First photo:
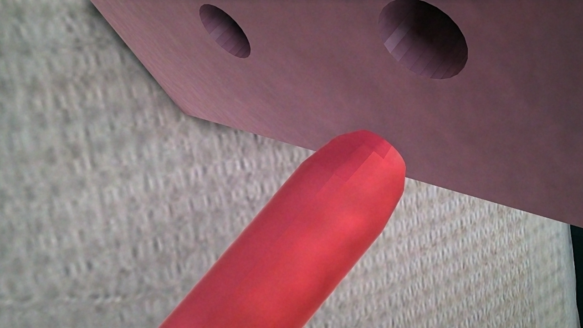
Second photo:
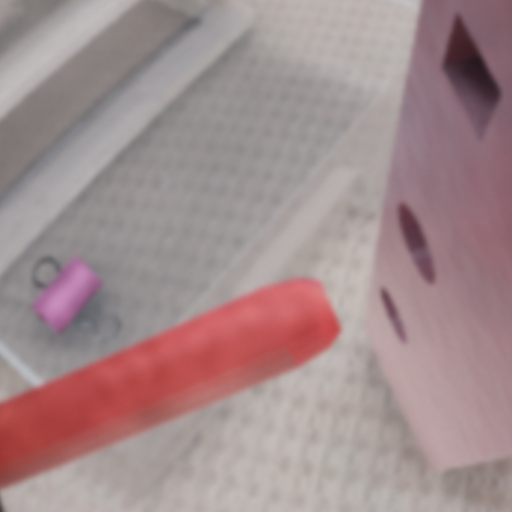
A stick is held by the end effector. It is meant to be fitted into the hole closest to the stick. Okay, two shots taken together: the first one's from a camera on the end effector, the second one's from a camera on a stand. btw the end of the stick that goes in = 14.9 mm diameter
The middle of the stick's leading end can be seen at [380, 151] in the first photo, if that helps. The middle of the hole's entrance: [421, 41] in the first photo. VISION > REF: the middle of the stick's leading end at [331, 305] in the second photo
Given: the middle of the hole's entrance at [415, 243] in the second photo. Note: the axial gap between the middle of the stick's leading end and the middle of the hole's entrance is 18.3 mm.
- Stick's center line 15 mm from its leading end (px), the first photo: [314, 227]
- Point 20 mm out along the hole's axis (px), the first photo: [348, 132]
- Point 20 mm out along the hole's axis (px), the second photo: [311, 284]
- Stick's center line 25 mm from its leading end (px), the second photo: [197, 361]
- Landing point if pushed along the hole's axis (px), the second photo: [429, 266]
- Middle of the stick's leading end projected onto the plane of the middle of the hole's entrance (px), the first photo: [442, 68]

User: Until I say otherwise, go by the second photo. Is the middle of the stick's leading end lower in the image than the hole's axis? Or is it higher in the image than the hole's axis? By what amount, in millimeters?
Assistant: 4.7 mm lower

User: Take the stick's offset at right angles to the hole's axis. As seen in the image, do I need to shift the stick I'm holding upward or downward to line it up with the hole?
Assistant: upward

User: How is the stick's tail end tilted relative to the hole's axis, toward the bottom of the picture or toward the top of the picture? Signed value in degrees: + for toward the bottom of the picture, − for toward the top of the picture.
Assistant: 1

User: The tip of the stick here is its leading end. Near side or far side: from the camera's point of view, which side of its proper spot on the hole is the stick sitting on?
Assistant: Near side

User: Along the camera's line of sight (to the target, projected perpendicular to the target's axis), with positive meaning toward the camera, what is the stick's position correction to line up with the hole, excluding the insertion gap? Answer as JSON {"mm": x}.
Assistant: {"mm": -3.5}

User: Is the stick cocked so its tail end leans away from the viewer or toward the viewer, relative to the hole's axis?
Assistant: Away

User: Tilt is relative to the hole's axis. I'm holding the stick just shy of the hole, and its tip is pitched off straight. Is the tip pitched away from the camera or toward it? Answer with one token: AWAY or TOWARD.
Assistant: TOWARD

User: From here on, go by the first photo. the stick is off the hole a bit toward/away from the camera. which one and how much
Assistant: away, 2.4 mm

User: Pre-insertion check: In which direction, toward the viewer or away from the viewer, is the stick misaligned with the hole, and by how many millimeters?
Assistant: Away from the viewer, 2.4 mm
